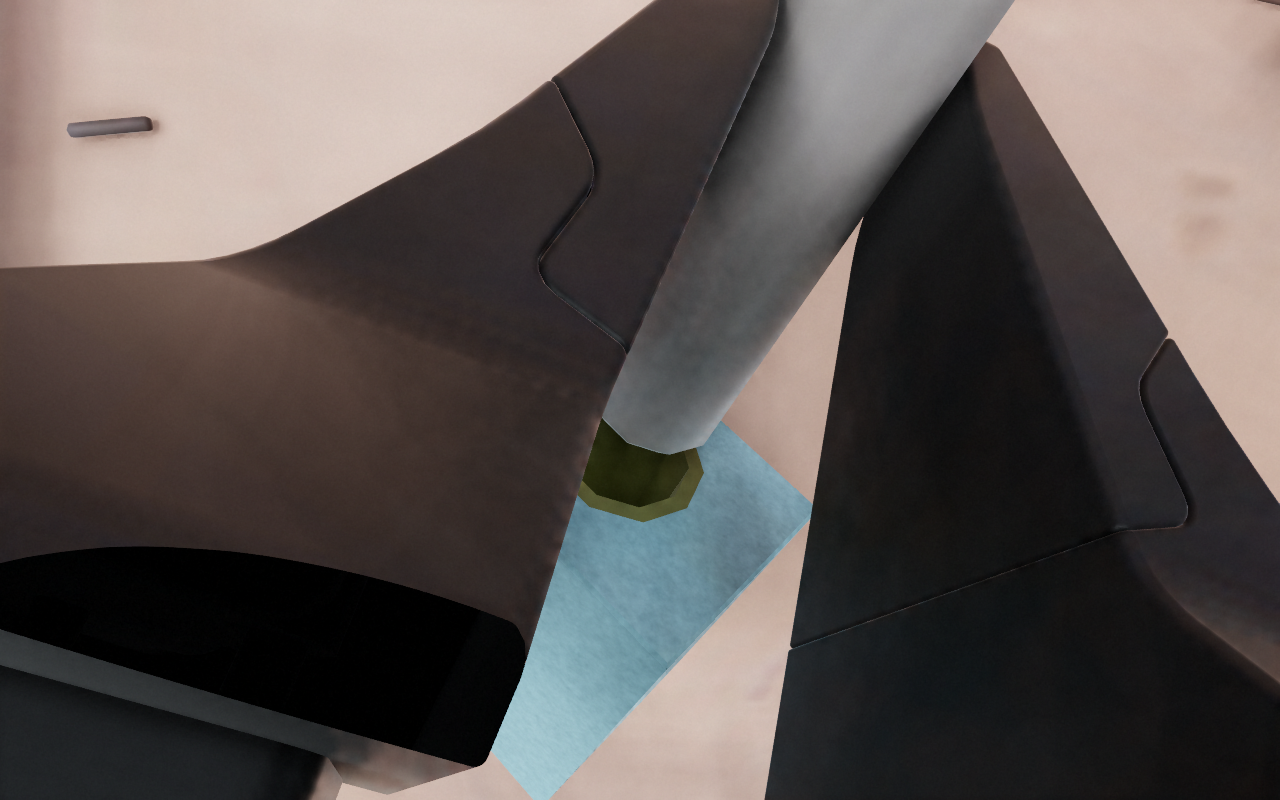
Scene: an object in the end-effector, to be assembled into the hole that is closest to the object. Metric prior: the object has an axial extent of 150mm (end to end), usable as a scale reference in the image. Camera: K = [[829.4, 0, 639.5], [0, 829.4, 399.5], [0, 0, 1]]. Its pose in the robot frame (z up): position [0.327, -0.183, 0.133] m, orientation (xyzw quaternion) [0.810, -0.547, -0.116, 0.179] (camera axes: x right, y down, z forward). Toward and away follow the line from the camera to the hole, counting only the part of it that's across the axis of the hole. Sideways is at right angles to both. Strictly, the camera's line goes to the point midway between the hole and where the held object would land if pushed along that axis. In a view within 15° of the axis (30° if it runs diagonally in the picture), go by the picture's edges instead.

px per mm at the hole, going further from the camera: 5.7
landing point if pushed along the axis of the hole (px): (632, 435)
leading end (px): (646, 411)

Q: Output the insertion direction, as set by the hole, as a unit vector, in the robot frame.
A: [-0.93, 0.00, -0.36]

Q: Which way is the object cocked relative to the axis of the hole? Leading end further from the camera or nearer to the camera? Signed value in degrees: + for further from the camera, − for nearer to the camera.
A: +0.9

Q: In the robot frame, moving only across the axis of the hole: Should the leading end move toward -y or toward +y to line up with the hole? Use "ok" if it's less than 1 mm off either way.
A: ok

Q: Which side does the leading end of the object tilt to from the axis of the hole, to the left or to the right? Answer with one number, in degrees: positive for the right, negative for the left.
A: -0.5

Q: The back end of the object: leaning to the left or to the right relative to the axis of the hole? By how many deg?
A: right, 0.5°

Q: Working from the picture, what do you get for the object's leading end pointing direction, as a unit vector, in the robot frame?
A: [-0.93, 0.01, -0.38]
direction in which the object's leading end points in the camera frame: [-0.36, 0.62, 0.70]
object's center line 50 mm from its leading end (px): (860, 48)
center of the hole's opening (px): (624, 448)

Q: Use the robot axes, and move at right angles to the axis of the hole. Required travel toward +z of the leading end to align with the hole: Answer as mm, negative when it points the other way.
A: +2
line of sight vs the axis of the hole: 43.2°

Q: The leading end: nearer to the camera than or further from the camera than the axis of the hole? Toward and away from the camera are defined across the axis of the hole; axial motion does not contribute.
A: further

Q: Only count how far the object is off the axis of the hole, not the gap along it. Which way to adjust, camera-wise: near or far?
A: Near.
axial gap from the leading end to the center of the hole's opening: 5 mm
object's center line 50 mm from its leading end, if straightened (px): (857, 42)
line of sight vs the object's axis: 45.3°

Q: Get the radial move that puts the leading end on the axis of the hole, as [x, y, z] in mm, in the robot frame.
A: [-1.0, 0.7, 2.5]
